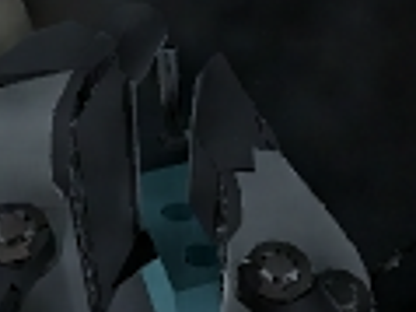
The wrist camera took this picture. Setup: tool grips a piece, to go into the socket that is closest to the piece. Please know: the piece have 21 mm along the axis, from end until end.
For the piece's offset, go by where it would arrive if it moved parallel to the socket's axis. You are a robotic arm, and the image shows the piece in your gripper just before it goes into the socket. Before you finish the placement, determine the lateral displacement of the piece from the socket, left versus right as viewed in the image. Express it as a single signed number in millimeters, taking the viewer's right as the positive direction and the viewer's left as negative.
-2.3 mm
